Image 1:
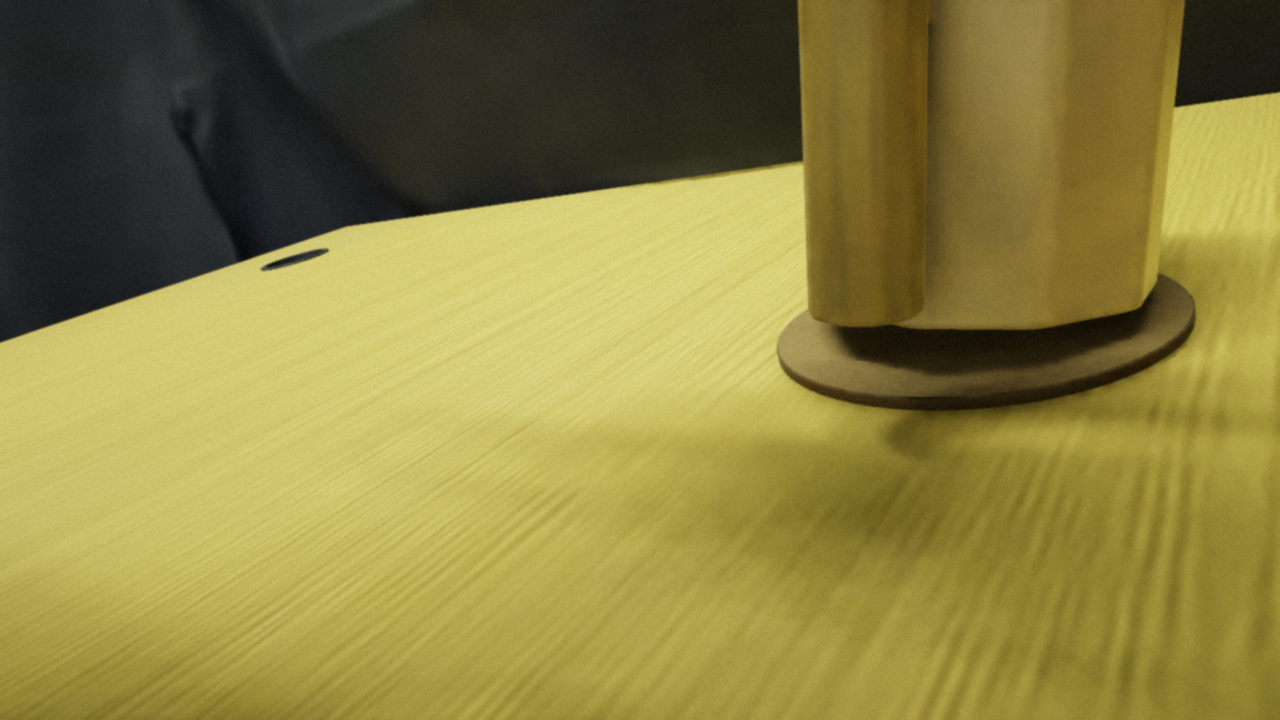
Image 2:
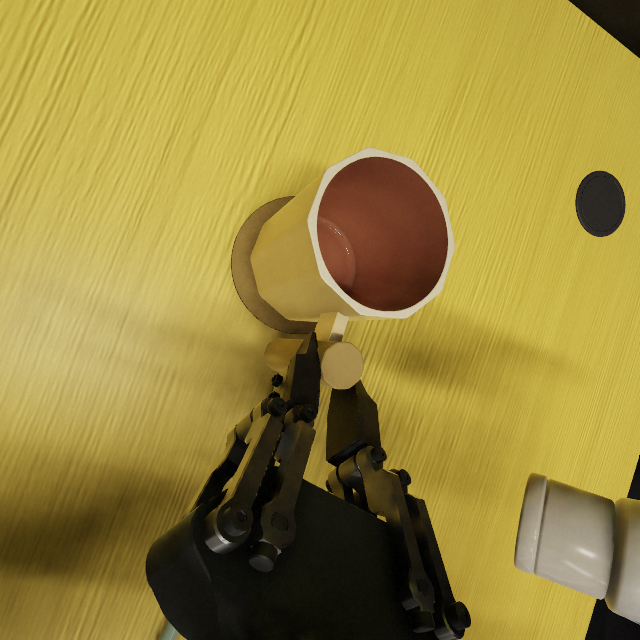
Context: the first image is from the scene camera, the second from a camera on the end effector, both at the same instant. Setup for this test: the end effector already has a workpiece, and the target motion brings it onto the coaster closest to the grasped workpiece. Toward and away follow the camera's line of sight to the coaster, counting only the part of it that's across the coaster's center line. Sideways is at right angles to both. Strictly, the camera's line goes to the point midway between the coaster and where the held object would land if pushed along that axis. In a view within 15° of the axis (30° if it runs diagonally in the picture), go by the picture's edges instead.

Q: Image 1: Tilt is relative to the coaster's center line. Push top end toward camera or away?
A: toward
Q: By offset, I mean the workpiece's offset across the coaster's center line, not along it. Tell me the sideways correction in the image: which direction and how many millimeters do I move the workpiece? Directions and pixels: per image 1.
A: Left, 2 mm
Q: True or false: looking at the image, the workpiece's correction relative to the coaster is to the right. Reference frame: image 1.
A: False
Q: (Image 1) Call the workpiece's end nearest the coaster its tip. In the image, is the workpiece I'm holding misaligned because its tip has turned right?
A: No
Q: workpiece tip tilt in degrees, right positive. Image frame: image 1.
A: -7
